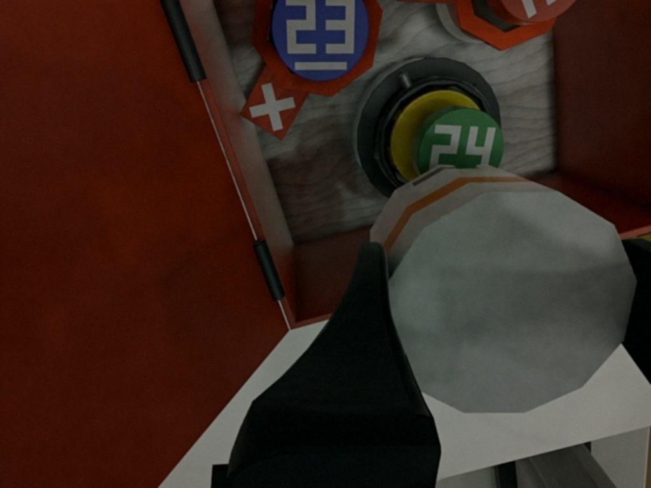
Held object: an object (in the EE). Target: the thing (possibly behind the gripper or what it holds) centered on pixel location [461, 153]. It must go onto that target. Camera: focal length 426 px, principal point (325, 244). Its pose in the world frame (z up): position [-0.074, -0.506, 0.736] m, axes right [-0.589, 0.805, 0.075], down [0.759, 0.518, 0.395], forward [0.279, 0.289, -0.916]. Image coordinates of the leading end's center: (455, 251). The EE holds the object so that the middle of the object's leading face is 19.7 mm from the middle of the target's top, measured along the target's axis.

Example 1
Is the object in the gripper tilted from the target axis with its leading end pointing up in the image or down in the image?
down

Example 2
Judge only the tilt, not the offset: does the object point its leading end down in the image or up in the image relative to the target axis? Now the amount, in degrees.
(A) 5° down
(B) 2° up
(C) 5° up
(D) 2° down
A

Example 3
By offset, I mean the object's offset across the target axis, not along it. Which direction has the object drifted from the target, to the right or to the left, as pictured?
It has drifted to the left.

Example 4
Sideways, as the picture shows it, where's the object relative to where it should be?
Too far left

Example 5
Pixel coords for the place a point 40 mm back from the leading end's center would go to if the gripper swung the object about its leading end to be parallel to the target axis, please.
(507, 310)

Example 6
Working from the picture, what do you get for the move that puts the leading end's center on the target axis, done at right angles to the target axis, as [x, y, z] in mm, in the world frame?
[-28.4, -14.0, 0.0]

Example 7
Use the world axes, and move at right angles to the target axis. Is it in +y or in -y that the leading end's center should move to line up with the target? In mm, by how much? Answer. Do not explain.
-y, 14.0 mm

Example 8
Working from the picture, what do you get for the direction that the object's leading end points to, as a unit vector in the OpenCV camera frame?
[0.02, -0.31, 0.95]

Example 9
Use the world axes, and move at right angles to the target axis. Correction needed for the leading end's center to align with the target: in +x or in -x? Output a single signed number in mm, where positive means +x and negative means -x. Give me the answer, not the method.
-28.4

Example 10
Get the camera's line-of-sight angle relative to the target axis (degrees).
24°

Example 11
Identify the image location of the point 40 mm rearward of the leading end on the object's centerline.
(495, 298)

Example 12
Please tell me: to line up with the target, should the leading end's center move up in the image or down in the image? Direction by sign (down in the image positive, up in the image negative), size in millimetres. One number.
-31.2

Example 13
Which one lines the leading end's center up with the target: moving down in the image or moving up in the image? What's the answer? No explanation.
up

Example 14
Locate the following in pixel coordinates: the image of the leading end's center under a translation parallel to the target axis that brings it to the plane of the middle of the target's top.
(438, 231)

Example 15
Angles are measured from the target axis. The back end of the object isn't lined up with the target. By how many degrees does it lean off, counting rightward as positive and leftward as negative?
-5°

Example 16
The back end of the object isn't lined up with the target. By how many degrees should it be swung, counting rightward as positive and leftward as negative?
+5°
